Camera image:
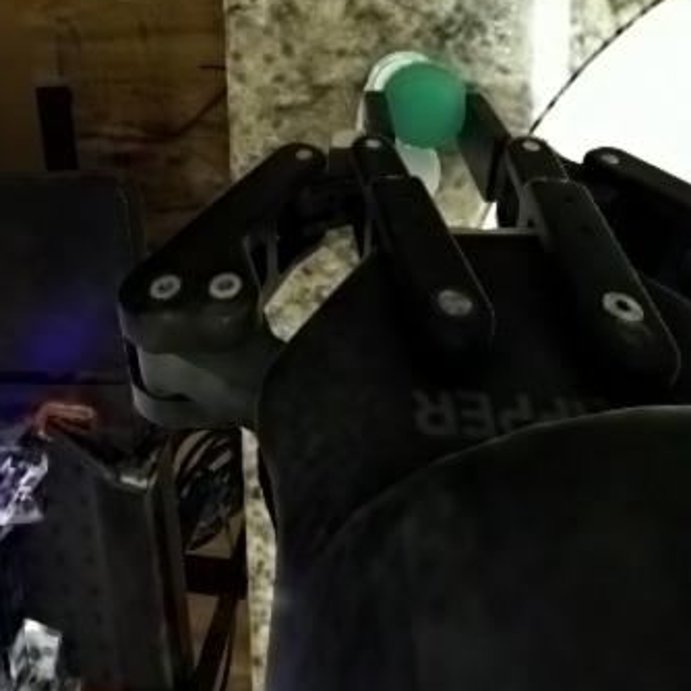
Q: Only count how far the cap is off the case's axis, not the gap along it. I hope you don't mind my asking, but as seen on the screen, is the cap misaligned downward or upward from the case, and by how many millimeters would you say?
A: Downward, 3.4 mm
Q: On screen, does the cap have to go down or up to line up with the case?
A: Up
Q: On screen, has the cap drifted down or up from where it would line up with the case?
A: Down
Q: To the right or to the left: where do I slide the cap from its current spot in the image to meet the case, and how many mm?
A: To the left, 5.8 mm
